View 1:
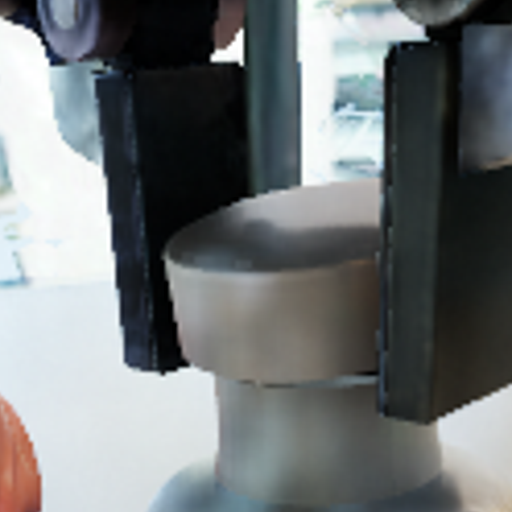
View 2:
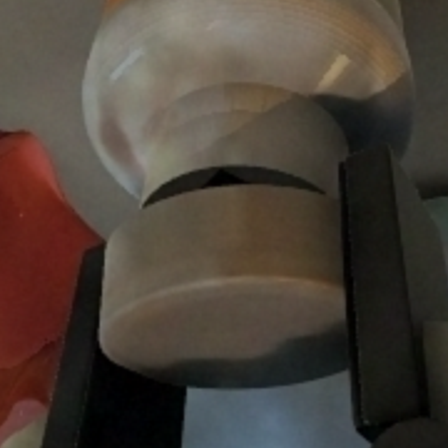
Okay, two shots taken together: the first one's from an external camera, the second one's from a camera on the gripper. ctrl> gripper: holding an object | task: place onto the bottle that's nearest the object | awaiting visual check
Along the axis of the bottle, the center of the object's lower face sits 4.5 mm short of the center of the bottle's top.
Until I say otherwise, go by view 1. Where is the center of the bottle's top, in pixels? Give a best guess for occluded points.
(325, 355)

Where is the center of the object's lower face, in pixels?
(325, 322)

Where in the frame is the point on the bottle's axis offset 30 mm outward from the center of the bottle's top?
(320, 101)

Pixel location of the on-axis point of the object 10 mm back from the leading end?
(318, 243)

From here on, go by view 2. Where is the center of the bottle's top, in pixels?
(242, 235)

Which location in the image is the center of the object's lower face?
(244, 260)

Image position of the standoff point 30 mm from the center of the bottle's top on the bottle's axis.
(231, 434)

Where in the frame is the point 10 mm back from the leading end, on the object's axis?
(246, 325)

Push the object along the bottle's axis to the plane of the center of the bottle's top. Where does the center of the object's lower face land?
(245, 235)

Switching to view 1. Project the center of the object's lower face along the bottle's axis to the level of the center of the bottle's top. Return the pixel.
(326, 356)

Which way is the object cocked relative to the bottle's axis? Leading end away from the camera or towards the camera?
away

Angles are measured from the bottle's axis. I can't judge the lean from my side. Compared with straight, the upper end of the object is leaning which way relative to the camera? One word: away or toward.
toward

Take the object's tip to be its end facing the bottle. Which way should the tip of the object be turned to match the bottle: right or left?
Left

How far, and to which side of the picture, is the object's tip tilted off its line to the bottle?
5° to the right

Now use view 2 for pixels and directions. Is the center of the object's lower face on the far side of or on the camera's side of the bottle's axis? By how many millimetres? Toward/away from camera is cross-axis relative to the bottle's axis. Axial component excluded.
0.0 mm
